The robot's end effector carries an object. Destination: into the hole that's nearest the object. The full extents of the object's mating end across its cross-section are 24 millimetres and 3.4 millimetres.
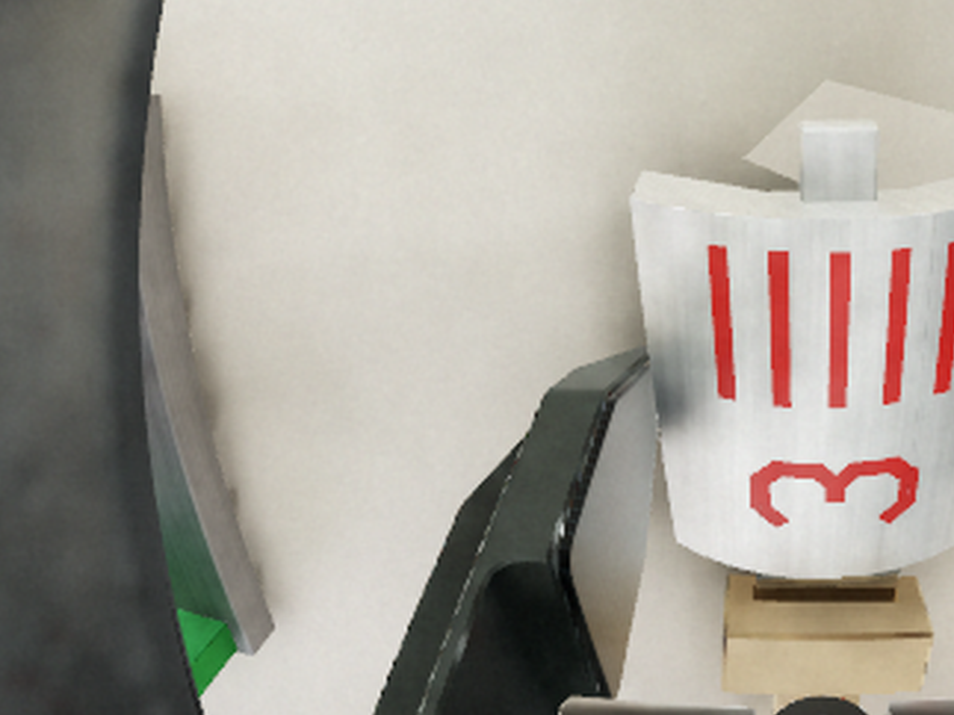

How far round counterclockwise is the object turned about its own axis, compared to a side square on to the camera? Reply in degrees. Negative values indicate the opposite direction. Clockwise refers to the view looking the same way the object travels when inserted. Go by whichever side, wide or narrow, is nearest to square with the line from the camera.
5

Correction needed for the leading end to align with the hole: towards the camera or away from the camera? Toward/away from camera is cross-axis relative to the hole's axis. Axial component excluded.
towards

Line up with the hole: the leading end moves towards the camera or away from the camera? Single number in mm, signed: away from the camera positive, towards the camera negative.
-2

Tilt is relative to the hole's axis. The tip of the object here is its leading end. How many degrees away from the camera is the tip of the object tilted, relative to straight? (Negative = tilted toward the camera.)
13°

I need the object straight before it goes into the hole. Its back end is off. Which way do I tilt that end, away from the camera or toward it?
Away from the camera.
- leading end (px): [827, 579]
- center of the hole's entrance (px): [826, 594]
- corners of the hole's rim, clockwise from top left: [754, 586], [894, 587], [898, 601], [754, 600]
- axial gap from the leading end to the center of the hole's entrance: 2 mm
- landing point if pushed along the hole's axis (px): [826, 587]
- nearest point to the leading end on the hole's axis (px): [826, 587]
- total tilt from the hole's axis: 14°
